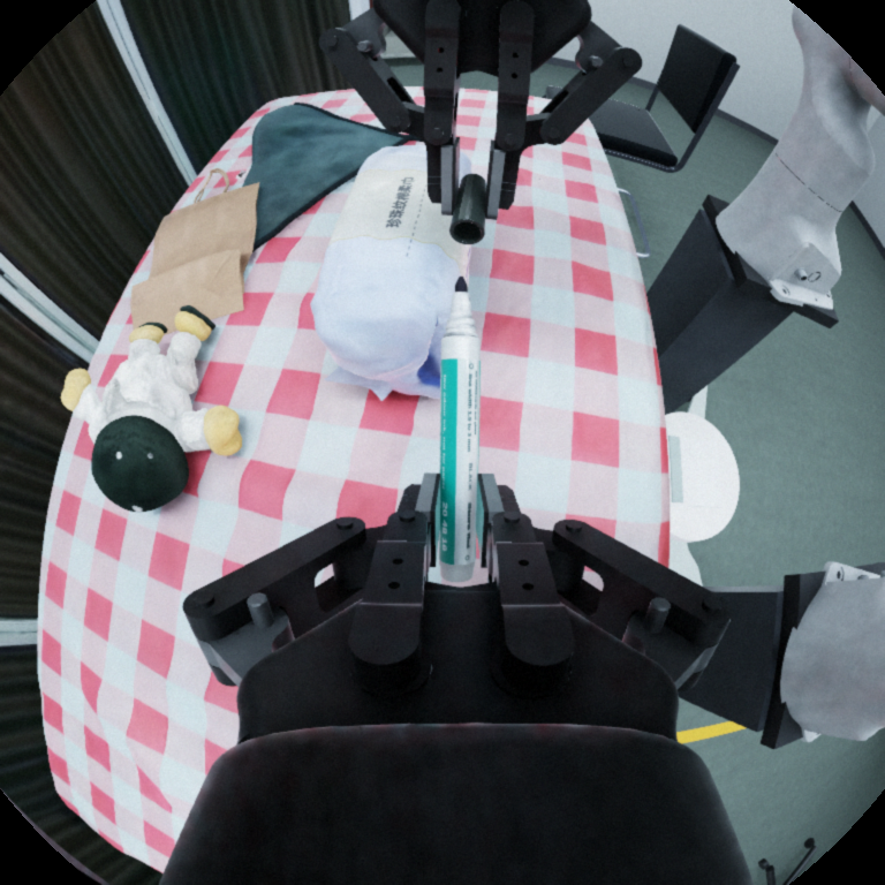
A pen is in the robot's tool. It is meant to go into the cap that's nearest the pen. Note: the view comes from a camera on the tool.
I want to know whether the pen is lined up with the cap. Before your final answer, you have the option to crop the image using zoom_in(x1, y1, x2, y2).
zoom_in(390, 180, 540, 330)
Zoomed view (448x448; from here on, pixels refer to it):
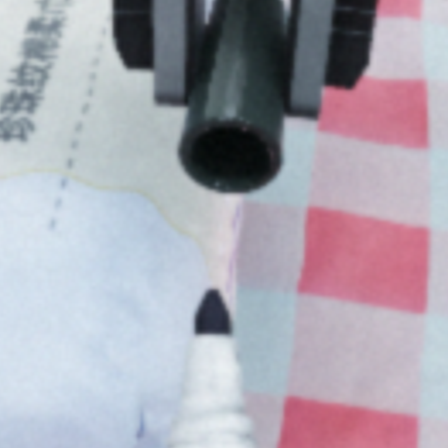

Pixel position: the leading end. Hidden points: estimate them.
(212, 290)

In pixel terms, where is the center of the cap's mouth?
(230, 157)

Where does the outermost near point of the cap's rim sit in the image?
(233, 127)

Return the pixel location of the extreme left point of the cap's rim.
(189, 152)

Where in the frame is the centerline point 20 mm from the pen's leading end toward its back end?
(212, 428)

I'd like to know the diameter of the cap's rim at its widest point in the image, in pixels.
82 px

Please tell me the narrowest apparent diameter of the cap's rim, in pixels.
59 px

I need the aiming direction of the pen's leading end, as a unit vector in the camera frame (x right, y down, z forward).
[0.01, -0.99, -0.10]

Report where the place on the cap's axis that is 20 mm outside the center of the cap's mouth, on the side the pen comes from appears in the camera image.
(219, 245)

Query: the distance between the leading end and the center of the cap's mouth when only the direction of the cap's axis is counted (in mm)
30.7 mm

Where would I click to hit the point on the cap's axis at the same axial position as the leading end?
(212, 298)

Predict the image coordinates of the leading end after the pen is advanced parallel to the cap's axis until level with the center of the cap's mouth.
(230, 149)

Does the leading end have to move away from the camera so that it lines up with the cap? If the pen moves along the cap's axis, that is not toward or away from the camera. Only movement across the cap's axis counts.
Yes

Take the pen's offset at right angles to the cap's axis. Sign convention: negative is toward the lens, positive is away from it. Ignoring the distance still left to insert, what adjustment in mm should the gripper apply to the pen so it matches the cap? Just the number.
1.8

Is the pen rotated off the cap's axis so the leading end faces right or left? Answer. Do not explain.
Left

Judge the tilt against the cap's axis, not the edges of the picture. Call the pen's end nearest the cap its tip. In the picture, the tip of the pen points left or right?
left

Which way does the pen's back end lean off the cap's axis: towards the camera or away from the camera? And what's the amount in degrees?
Away, 24°

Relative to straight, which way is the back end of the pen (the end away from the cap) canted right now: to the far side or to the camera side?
Far side
